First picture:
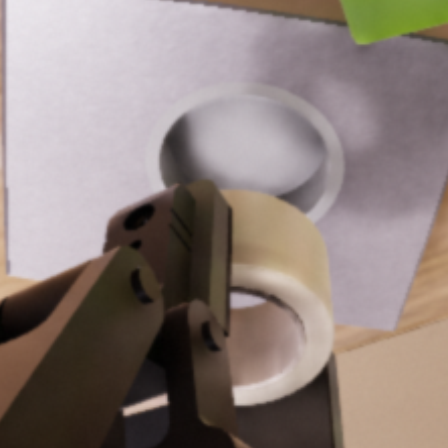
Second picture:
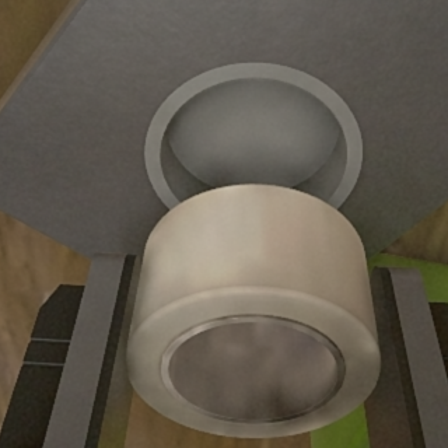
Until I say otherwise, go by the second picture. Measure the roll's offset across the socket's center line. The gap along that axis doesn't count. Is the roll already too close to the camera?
Yes
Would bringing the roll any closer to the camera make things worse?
Yes
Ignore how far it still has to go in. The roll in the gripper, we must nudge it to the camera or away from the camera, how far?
Away from the camera, 1 mm.
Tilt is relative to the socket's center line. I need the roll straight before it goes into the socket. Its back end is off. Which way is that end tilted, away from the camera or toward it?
Away from the camera.
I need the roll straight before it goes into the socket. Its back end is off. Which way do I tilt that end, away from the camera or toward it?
Toward the camera.
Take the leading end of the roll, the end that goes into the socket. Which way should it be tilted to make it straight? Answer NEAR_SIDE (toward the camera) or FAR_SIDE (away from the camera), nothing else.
FAR_SIDE
